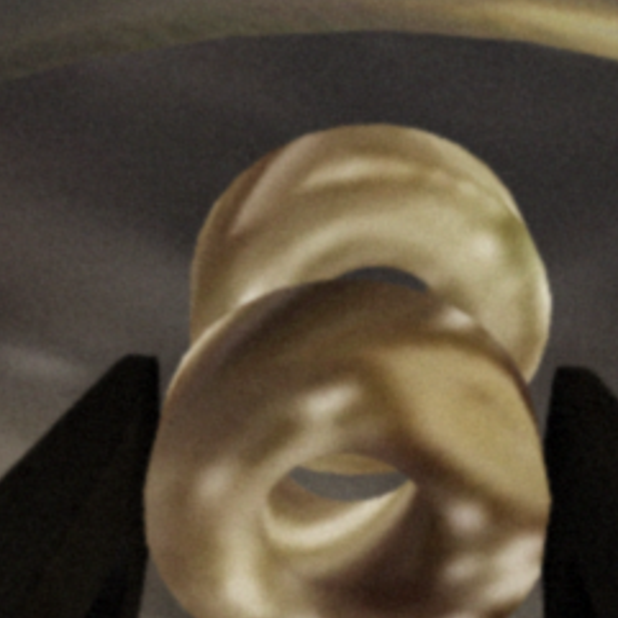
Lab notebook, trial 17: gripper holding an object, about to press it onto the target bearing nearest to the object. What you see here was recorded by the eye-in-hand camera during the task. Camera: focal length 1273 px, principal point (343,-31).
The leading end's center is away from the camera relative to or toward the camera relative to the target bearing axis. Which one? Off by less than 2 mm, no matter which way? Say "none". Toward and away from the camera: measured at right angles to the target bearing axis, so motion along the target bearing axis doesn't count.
Toward

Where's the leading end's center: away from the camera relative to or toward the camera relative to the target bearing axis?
Toward

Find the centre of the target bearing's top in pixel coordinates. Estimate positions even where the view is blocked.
(372,328)

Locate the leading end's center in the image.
(349,440)

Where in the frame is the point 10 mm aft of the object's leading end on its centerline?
(345,522)

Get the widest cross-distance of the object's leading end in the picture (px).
375 px

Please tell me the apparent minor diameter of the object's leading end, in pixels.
305 px

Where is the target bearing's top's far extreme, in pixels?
(397,471)

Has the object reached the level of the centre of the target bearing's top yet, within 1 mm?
No

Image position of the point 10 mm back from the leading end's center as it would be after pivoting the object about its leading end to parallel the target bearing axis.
(362,522)

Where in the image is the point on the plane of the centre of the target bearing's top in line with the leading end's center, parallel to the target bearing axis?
(325,285)

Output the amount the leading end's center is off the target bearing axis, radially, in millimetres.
7.9 mm
